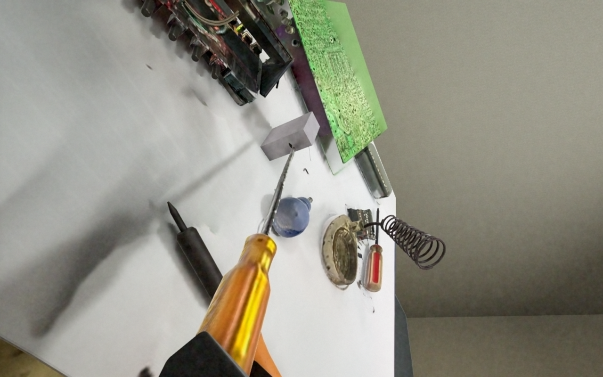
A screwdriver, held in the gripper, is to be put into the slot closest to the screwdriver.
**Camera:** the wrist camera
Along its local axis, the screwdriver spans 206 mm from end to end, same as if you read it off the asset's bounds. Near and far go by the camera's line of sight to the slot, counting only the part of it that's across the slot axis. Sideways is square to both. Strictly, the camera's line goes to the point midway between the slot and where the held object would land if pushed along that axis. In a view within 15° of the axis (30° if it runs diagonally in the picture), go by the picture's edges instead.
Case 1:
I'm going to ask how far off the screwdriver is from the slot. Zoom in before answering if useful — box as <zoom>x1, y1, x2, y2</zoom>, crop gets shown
<zoom>250, 110, 350, 210</zoom>
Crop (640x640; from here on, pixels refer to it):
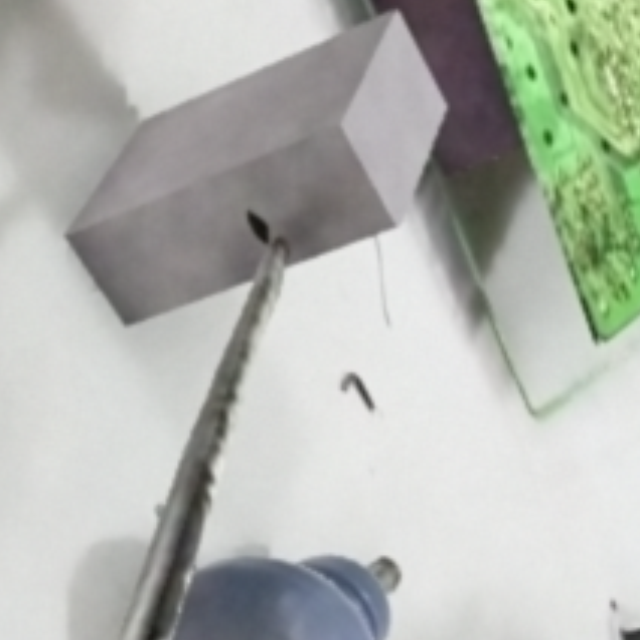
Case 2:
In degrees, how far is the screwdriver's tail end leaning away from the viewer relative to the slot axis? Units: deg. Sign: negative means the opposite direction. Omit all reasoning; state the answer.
-9
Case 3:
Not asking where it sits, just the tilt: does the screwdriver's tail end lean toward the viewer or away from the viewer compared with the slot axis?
toward
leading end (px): x=284, y=241
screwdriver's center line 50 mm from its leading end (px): x=222, y=407
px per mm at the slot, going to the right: 6.8
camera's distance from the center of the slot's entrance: 24.5 cm
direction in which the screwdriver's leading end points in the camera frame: [0.13, -0.54, 0.83]
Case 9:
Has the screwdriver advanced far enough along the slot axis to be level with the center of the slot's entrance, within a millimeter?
yes
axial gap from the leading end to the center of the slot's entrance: 0 mm
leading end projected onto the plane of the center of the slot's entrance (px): x=285, y=239
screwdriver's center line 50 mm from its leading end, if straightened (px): x=185, y=444
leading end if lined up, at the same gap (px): x=258, y=228
